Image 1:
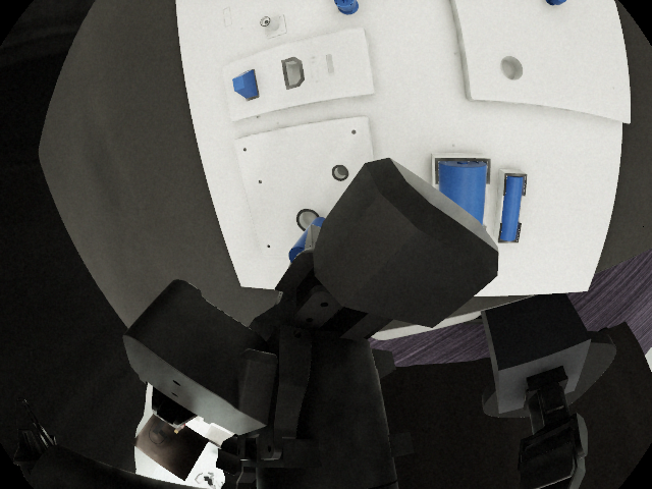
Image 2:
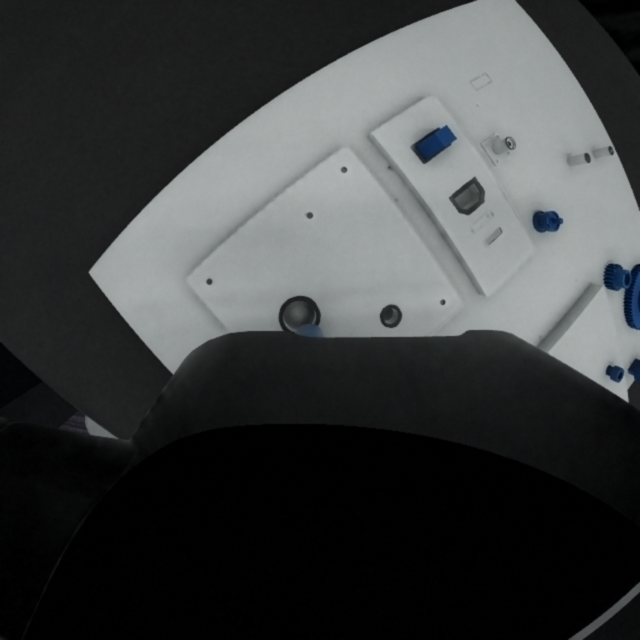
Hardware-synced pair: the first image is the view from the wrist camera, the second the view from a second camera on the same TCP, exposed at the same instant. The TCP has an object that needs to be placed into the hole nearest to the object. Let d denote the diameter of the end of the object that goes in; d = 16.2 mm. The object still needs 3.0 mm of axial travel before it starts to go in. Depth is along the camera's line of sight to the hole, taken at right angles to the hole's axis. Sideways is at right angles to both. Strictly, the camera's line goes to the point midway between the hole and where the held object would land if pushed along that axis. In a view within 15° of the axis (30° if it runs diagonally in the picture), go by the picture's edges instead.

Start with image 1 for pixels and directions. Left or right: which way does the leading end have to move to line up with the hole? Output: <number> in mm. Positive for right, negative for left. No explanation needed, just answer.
-10.4

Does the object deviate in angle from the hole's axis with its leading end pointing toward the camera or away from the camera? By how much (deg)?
0.2° toward

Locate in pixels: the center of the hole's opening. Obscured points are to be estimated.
(308, 221)

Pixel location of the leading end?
(321, 225)

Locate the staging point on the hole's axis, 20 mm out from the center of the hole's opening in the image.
(299, 231)

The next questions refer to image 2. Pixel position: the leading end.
(309, 338)

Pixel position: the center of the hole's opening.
(299, 317)

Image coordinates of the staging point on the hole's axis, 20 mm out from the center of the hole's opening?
(301, 325)

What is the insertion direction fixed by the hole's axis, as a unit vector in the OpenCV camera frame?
[-0.10, -0.21, 0.97]

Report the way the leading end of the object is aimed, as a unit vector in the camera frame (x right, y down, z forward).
[-0.09, -0.21, 0.97]

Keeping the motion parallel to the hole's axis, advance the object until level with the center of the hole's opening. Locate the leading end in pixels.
(309, 337)

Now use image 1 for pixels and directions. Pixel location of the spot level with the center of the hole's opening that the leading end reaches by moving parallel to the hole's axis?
(322, 224)

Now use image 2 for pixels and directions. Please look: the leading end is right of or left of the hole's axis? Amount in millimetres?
4.9 mm right

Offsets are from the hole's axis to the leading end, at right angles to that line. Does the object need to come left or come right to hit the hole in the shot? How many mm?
Left, 4.9 mm

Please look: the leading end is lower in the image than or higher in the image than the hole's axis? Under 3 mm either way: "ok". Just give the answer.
Lower

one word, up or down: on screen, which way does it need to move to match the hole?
up
